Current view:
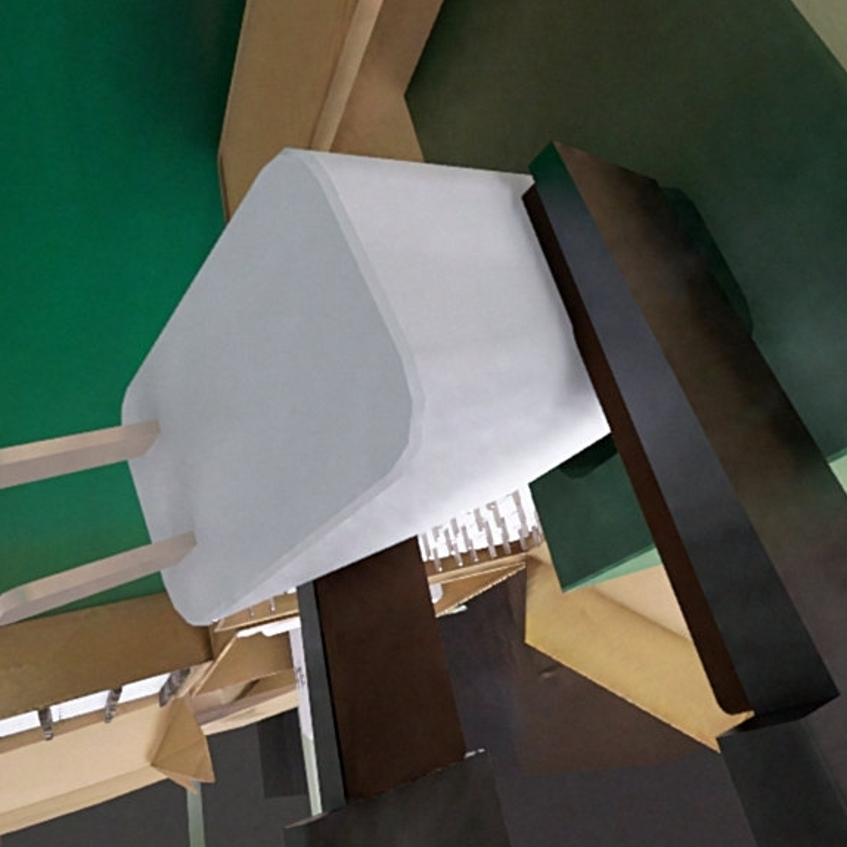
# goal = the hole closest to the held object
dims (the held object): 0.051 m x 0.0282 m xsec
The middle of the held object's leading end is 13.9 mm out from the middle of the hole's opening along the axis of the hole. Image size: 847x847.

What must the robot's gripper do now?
Swing the held object's tail end 5° up in the image and 18° away from the camera, pivoting on its leading end. Shift the held object 3 mm away from the camera. Then slide it straight in.
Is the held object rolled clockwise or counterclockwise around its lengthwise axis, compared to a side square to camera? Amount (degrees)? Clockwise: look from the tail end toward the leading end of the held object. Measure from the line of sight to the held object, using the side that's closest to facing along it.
counterclockwise, 21°
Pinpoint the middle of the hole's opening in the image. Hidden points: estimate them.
(613, 346)
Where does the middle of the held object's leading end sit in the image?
(551, 352)
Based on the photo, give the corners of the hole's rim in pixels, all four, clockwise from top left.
(673, 166), (771, 344), (564, 490), (515, 347)
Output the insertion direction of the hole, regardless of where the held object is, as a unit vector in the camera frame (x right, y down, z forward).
[0.86, -0.01, 0.51]
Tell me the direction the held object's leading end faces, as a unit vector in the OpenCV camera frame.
[0.66, -0.06, 0.75]
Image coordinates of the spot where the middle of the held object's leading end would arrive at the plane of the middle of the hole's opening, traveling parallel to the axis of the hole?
(624, 347)
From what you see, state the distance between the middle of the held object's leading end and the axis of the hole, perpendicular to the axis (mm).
3 mm
